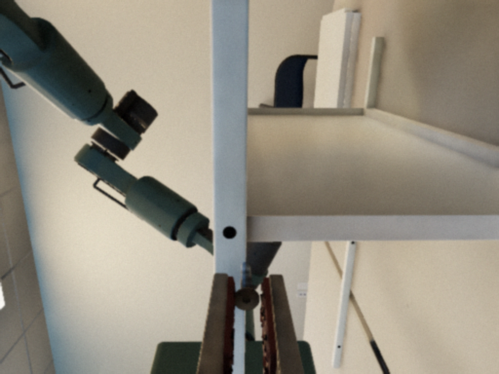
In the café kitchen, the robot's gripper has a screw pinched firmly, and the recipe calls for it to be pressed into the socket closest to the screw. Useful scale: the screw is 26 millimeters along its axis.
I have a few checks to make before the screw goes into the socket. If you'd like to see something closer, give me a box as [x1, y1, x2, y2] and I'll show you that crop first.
[200, 190, 330, 320]
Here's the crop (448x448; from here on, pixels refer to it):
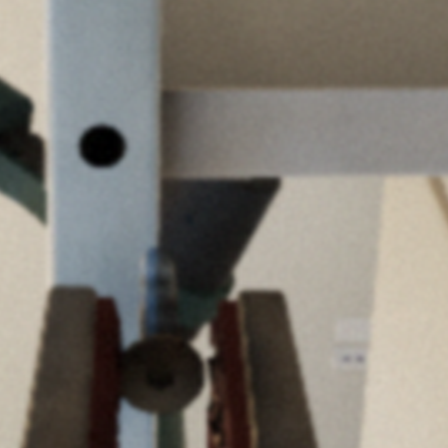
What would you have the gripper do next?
Shift the screw 7.5 mm left and 12.7 mm closer to the camera. Then slide it straight in.
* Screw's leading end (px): (158, 260)
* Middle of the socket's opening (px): (102, 146)
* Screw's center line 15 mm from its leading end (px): (159, 324)
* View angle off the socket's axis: 24 degrees
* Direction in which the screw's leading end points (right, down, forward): [-0.02, -0.32, 0.95]
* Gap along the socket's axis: 8.1 mm
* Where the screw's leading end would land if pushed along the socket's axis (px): (157, 231)
